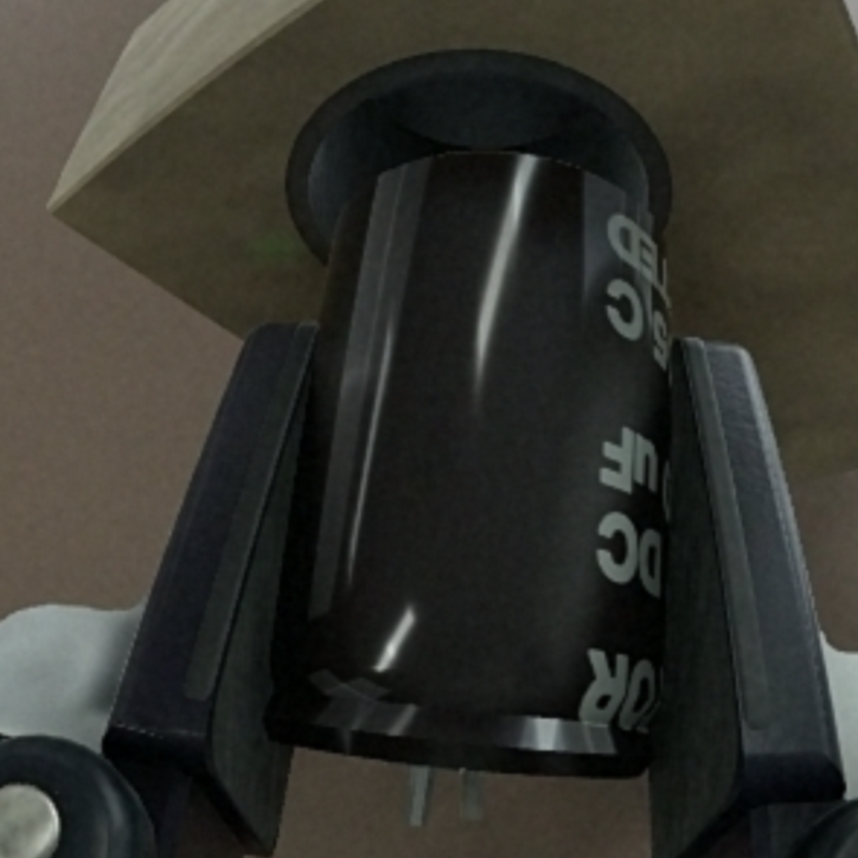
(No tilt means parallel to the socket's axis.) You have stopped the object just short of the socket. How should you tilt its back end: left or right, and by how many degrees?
Right, 3.7°
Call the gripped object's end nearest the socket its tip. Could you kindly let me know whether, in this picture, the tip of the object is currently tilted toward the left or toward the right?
The tip is tilted toward the right.
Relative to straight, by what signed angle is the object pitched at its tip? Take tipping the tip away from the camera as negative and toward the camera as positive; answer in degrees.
+7.3°
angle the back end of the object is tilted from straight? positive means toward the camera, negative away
-7.3°
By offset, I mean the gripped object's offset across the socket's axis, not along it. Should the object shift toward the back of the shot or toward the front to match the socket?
Toward the front
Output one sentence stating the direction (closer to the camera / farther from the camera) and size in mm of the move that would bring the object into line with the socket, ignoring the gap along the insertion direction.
Move it 2 mm closer to the camera.
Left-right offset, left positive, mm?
-2 mm
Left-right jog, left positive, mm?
2 mm
